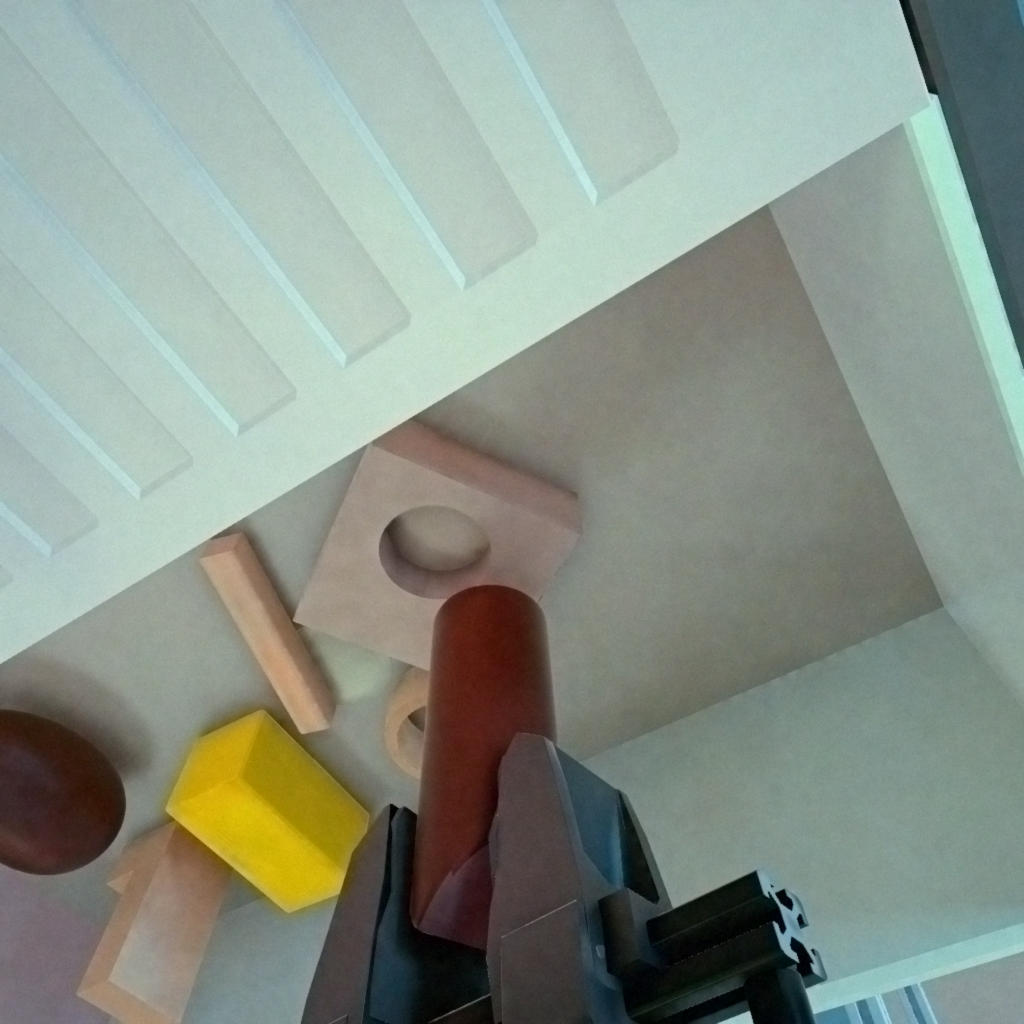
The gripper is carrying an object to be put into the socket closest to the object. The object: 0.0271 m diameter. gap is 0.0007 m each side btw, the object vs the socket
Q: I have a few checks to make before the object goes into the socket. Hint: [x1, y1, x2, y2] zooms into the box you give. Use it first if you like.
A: [220, 370, 850, 1000]
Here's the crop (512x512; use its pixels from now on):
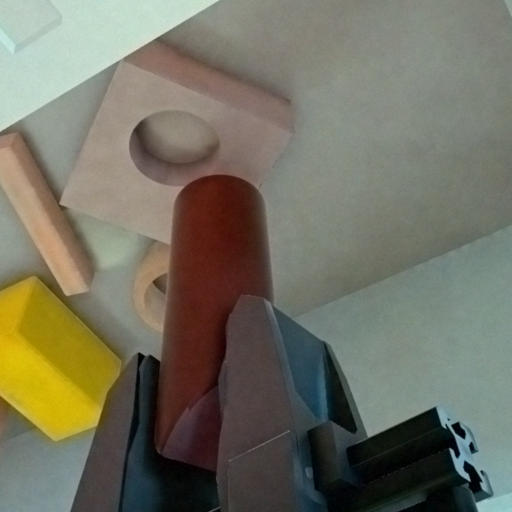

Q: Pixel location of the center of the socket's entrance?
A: (174, 149)

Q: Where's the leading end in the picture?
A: (219, 209)

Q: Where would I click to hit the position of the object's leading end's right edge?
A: (265, 212)

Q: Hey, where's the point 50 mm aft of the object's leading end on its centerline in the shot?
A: (220, 358)

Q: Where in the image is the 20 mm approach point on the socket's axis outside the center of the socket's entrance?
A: (168, 188)

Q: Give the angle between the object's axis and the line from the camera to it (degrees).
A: 43°

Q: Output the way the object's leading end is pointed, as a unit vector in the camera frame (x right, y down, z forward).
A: [-0.03, -0.56, 0.83]

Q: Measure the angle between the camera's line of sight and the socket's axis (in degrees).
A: 34°

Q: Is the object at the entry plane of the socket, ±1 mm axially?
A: no

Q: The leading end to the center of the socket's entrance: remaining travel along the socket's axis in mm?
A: 19 mm

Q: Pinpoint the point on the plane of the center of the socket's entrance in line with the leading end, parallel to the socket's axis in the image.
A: (221, 171)

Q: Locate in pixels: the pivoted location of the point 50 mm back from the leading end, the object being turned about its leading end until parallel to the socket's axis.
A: (213, 349)

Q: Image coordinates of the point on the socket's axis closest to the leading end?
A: (169, 185)

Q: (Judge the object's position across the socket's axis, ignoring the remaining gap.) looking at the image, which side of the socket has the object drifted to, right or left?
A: right

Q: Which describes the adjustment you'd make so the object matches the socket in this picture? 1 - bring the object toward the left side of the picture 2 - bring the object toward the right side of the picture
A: 1

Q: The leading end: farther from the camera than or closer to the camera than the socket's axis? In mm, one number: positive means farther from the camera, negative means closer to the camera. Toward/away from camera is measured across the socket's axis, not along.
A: 7

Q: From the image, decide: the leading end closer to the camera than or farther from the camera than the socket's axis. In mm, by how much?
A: farther, 7 mm

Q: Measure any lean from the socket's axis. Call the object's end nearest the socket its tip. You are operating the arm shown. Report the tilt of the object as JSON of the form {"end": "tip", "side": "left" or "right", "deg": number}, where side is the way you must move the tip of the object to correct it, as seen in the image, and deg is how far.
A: {"end": "tip", "side": "right", "deg": 2}

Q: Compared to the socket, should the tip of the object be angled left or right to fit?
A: Right.

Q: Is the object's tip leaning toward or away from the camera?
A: It's leaning toward the camera.

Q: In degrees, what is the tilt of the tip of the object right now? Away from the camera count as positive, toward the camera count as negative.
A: -4°

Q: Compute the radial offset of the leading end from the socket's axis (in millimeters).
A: 17 mm
